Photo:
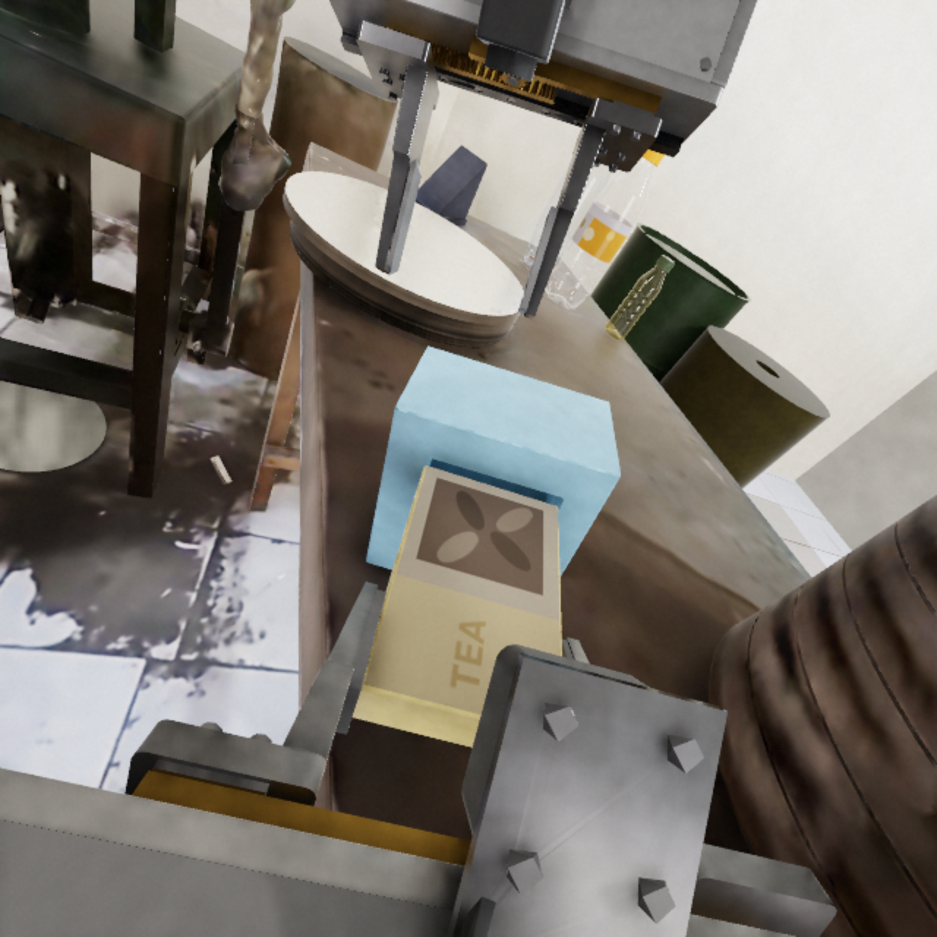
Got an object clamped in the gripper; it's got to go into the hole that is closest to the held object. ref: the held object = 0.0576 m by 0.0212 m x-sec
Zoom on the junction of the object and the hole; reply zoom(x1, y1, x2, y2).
zoom(250, 300, 660, 710)
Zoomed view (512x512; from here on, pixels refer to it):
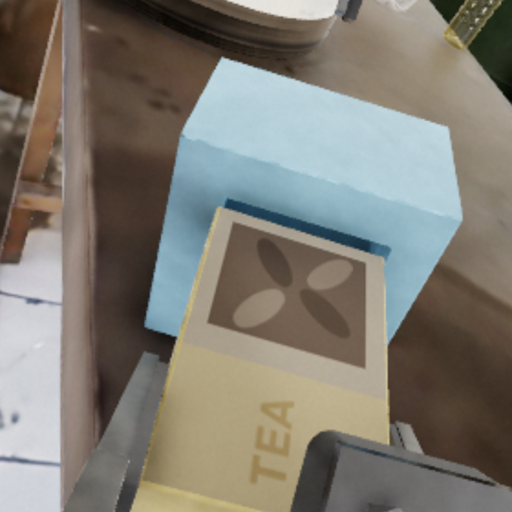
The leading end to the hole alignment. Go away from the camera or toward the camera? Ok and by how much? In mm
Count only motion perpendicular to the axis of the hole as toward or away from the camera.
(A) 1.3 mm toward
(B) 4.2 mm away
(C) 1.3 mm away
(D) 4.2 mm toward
B
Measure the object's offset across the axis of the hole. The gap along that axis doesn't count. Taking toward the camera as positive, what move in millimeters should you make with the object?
-4.2 mm
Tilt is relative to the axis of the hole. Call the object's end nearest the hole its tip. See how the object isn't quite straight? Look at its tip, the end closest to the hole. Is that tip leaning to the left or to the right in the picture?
Left
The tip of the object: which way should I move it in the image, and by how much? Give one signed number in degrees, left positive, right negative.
-2°
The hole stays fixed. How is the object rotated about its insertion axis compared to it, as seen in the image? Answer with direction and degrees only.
clockwise 3 degrees
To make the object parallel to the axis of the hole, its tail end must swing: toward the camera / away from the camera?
toward
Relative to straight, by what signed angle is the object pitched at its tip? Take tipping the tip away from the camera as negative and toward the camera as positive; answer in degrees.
+3°
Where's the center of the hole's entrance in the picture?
(298, 247)
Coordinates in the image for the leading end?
(293, 252)
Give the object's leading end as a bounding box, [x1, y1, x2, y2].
[203, 203, 385, 295]
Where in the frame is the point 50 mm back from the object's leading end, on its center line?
(275, 380)
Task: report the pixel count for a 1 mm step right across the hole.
2.9
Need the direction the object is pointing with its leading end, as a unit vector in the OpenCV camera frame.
[0.12, -0.65, 0.75]
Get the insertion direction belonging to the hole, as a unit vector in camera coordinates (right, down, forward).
[0.15, -0.60, 0.79]
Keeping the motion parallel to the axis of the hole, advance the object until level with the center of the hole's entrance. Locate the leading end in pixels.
(295, 237)
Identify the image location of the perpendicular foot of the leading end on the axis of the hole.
(296, 262)
